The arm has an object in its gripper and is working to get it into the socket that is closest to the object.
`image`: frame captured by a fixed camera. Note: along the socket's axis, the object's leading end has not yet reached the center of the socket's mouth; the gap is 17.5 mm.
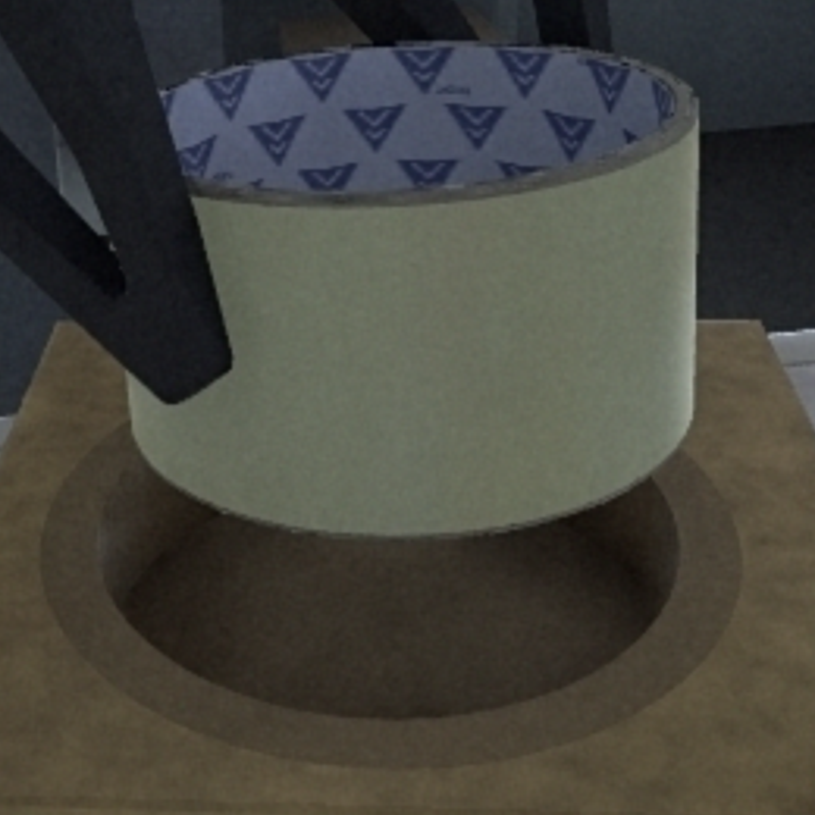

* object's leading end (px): [406, 397]
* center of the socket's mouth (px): [382, 517]
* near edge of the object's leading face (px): [409, 543]
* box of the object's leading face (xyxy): [131, 293, 692, 543]
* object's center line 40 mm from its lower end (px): [393, 141]
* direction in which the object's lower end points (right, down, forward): [0.08, 0.94, 0.32]
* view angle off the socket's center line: 55°
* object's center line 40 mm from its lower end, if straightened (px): [404, 148]
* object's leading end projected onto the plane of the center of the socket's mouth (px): [406, 495]

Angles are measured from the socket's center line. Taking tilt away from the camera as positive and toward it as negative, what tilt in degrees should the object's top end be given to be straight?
-4°

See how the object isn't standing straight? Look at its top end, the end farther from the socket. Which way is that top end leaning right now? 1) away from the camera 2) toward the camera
1

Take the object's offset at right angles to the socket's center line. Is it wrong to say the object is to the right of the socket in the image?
No

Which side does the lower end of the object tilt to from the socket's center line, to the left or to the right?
right

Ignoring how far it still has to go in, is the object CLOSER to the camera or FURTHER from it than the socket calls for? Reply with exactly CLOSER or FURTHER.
FURTHER

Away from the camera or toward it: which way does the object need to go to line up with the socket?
toward
